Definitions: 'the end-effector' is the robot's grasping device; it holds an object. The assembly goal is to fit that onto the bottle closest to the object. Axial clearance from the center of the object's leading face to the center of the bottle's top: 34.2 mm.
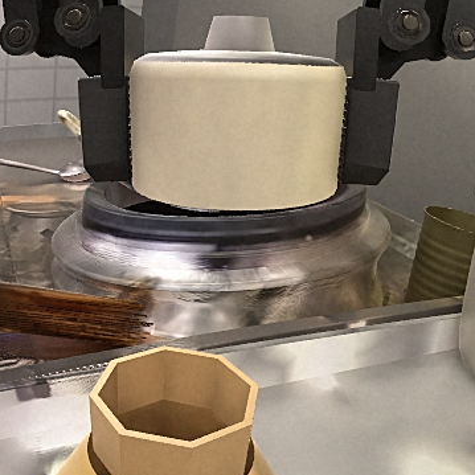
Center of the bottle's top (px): (175, 390)
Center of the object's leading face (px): (234, 184)
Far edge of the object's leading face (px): (233, 161)
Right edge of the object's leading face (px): (334, 189)
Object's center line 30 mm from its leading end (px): (241, 21)
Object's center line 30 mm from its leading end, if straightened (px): (257, 23)
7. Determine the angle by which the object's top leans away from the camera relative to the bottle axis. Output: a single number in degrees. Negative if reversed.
-4
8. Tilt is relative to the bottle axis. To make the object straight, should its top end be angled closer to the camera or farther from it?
It should be angled farther from the camera.
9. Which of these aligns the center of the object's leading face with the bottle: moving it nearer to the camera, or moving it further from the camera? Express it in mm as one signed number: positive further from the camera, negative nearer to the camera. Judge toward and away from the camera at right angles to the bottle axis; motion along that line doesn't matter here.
-17.3
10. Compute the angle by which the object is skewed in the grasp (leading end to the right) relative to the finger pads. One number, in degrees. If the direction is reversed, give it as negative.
-1
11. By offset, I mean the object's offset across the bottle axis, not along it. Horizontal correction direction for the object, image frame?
left
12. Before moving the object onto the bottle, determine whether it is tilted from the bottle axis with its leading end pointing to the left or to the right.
Right
